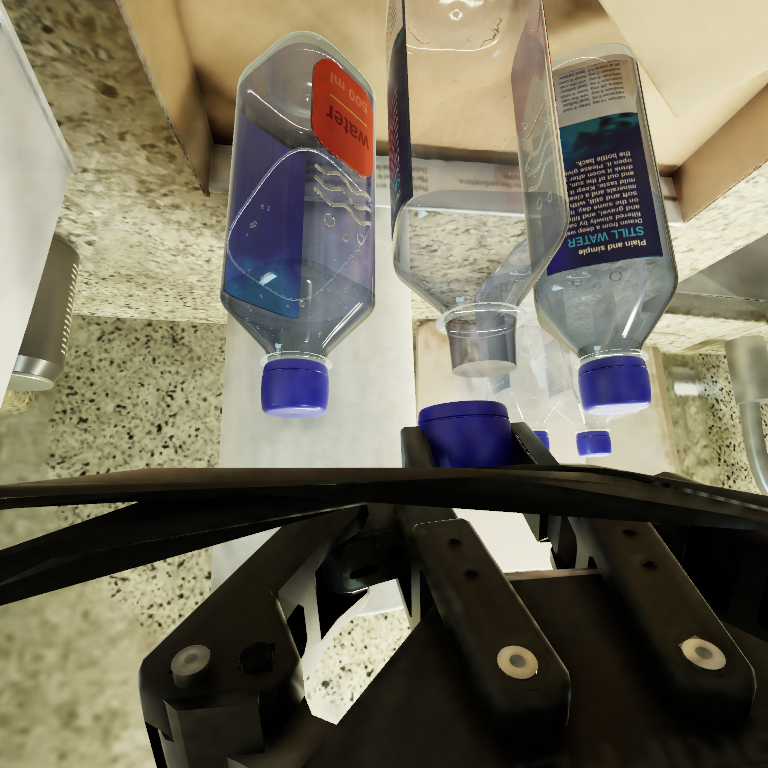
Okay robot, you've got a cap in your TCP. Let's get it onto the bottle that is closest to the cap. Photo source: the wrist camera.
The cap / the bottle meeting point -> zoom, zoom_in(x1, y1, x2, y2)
zoom_in(370, 300, 580, 510)
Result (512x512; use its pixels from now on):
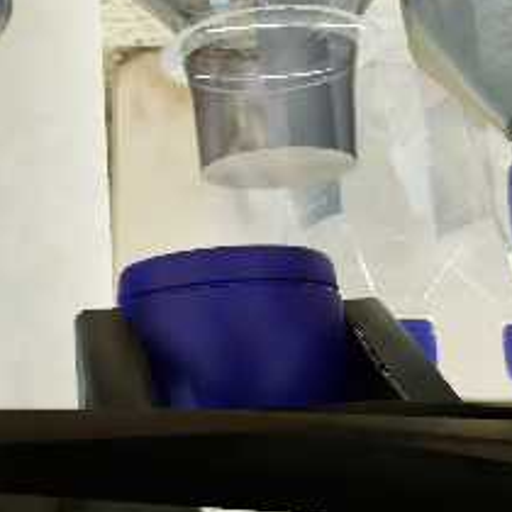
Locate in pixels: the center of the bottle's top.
x=277, y=170
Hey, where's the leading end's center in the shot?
x=223, y=266
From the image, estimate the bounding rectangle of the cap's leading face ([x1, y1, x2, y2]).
[118, 243, 333, 285]
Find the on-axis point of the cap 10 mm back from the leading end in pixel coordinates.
x=230, y=338
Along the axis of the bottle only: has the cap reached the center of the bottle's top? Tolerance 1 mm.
no
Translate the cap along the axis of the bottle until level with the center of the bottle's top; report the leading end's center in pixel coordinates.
x=216, y=150
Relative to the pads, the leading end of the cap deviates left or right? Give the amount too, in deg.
0 deg
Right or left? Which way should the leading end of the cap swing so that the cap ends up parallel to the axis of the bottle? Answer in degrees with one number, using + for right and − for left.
1
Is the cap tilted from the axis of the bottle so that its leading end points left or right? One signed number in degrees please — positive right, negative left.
-1
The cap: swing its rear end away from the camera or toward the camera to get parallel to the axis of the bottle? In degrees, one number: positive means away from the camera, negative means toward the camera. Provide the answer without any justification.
-1
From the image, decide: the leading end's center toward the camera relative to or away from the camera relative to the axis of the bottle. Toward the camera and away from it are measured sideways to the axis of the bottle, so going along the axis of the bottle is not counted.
toward
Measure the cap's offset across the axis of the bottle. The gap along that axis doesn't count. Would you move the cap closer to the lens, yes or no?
No
